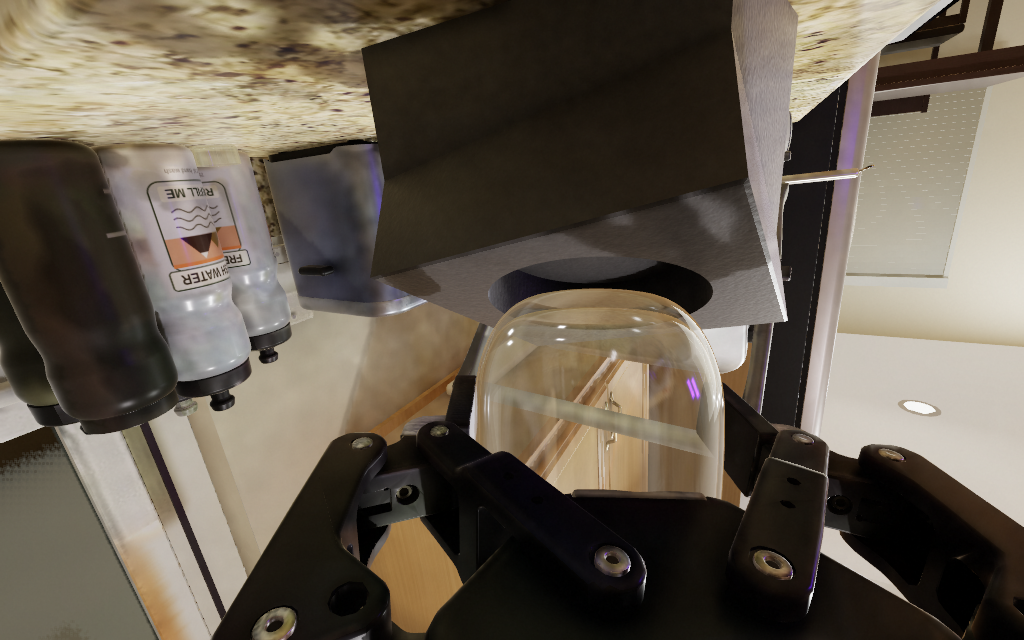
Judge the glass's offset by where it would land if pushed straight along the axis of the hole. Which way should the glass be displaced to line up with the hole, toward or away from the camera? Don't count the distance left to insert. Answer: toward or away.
away

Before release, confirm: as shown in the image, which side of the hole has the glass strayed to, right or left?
Left

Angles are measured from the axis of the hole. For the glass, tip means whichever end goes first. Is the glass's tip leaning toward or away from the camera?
It's leaning toward the camera.

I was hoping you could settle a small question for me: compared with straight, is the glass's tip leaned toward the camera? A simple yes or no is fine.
Yes
